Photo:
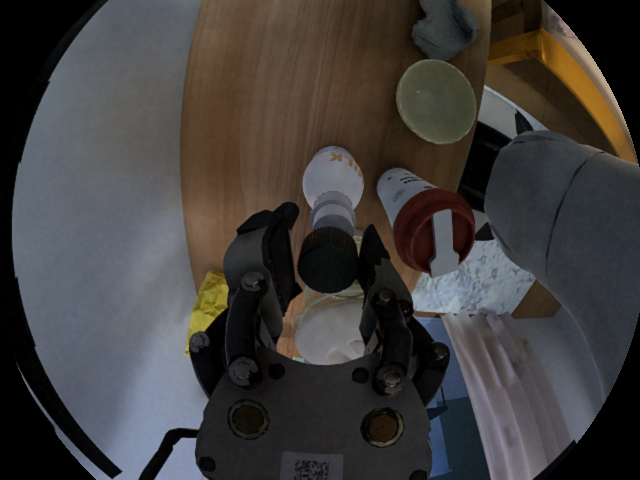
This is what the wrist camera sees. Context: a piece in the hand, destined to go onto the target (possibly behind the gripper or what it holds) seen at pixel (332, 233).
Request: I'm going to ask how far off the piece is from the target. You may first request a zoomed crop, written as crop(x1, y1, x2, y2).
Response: crop(280, 180, 380, 280)
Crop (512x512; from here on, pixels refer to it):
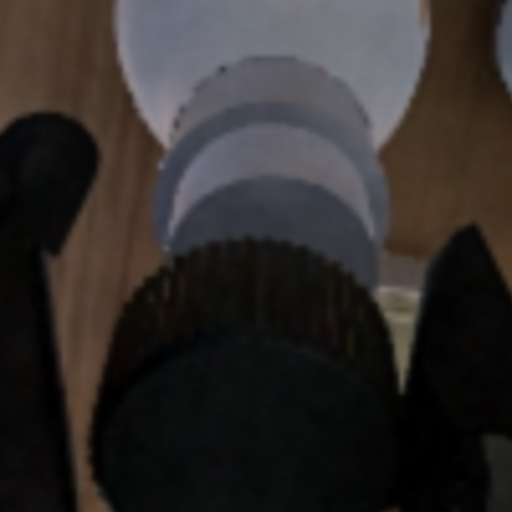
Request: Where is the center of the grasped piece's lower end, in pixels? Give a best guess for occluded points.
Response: (251, 364)
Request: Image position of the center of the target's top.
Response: (271, 275)
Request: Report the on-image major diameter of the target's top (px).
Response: 216 px
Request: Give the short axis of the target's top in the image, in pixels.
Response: 190 px
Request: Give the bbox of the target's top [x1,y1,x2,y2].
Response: [163, 175, 378, 366]
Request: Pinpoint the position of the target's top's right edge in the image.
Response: (379, 277)
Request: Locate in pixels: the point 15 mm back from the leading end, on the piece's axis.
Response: (248, 444)
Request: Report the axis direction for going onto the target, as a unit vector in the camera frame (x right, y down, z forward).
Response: [0.05, -0.49, 0.87]
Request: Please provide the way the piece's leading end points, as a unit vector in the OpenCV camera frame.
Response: [0.05, -0.48, 0.87]
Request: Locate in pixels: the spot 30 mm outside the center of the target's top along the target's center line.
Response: (269, 416)
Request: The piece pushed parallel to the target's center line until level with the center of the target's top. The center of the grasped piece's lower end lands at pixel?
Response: (254, 296)
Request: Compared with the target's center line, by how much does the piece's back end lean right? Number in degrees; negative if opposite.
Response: 0
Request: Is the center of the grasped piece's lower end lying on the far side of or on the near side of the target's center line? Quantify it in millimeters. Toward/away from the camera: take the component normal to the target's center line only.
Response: Far side, 2.9 mm
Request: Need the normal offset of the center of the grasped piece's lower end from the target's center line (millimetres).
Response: 3.5 mm
